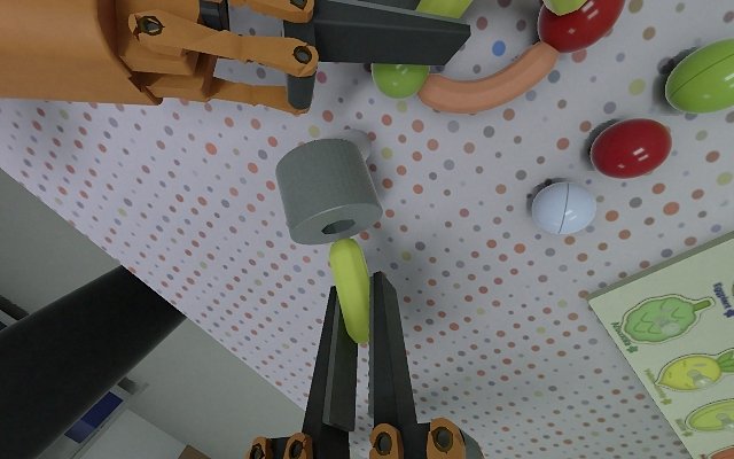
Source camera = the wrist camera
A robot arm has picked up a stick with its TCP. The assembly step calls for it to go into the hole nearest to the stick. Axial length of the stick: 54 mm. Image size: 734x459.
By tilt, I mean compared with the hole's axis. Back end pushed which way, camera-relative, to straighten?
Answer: Toward the camera.

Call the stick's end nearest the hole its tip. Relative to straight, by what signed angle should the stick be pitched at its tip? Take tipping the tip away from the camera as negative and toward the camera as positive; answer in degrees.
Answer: -3°

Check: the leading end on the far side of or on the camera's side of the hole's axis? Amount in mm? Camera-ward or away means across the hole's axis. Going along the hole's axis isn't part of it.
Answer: 1.8 mm to the far side

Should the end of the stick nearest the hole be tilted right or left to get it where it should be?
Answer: left

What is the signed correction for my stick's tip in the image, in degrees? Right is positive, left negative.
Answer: -2°
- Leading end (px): (342,241)
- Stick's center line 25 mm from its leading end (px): (354,285)
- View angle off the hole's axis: 71°
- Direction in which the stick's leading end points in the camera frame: [-0.27, -0.93, 0.24]
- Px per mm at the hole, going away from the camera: 0.6

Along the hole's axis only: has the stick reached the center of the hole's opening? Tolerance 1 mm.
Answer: No
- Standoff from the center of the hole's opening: 7.9 mm
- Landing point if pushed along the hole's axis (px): (338,228)
